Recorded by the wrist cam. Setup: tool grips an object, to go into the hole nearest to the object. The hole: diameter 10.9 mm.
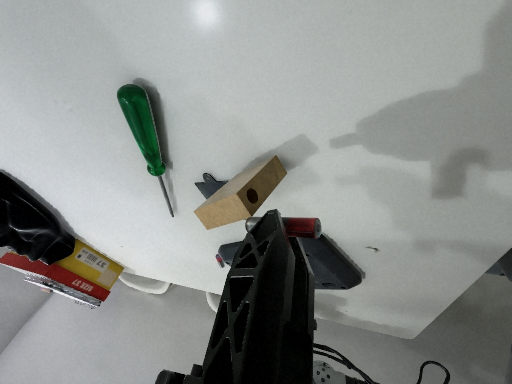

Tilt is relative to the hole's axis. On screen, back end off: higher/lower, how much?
Lower, 13.3°

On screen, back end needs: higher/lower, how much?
Higher, 13.3°

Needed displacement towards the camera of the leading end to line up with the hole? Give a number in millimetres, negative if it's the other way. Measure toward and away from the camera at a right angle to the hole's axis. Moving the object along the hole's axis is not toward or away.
-14.9

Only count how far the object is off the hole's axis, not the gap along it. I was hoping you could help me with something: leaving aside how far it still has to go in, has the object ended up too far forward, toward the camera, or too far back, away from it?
forward

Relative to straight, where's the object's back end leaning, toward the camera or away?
It's leaning away from the camera.

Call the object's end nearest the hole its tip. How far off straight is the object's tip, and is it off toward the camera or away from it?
2.8°, toward the camera

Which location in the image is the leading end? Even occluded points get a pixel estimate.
(249, 224)

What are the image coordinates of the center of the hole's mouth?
(252, 195)

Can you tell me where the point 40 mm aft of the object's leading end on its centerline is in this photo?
(311, 227)

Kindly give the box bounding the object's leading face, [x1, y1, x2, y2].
[244, 216, 255, 233]

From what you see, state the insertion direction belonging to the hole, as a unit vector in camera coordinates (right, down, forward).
[-0.71, 0.27, 0.65]

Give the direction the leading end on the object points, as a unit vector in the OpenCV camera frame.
[-0.79, 0.06, 0.61]

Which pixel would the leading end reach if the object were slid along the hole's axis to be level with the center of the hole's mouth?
(245, 226)

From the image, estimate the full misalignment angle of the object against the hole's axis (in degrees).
13.5°
